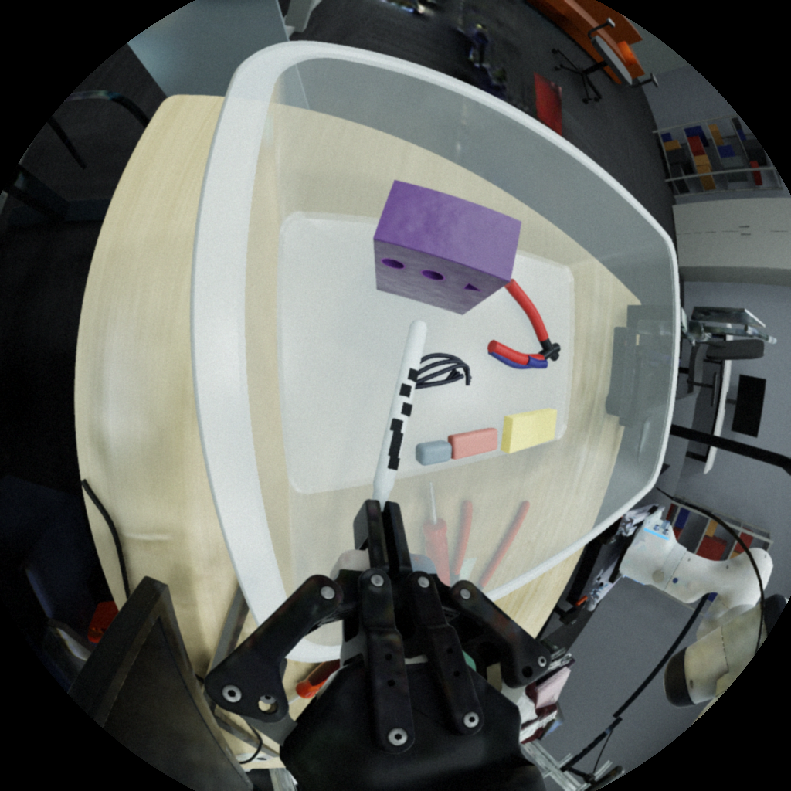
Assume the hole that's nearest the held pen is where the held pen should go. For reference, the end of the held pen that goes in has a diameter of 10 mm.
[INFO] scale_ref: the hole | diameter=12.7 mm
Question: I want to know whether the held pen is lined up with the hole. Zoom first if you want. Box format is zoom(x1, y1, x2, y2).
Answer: zoom(370, 240, 510, 380)
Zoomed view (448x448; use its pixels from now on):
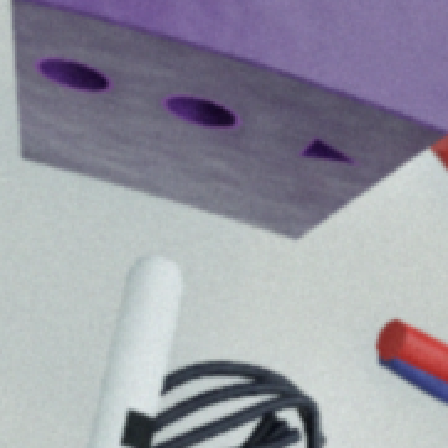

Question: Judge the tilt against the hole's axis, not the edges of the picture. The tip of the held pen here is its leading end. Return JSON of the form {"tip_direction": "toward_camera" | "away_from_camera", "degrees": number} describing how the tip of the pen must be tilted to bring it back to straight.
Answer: {"tip_direction": "toward_camera", "degrees": 18.2}

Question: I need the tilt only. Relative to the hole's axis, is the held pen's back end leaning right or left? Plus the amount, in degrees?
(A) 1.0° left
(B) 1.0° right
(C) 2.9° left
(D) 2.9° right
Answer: D

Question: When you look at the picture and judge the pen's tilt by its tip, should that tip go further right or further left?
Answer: The tip should go further right.

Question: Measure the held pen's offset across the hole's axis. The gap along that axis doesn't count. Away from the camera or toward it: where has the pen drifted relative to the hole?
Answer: Away from it

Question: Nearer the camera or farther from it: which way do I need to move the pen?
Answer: Nearer the camera.

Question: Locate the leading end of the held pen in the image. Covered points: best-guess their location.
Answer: [157, 267]

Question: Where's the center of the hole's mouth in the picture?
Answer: [201, 112]

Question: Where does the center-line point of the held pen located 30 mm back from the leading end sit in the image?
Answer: [122, 426]

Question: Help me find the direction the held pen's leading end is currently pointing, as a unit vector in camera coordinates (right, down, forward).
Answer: [0.22, -0.94, 0.26]

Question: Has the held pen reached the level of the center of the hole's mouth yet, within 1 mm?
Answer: No

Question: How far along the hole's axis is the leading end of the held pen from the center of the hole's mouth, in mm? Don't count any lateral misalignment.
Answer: 29 mm

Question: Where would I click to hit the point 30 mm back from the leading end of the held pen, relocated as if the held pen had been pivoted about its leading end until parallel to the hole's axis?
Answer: [110, 433]

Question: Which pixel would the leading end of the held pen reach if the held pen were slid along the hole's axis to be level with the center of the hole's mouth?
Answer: [199, 116]
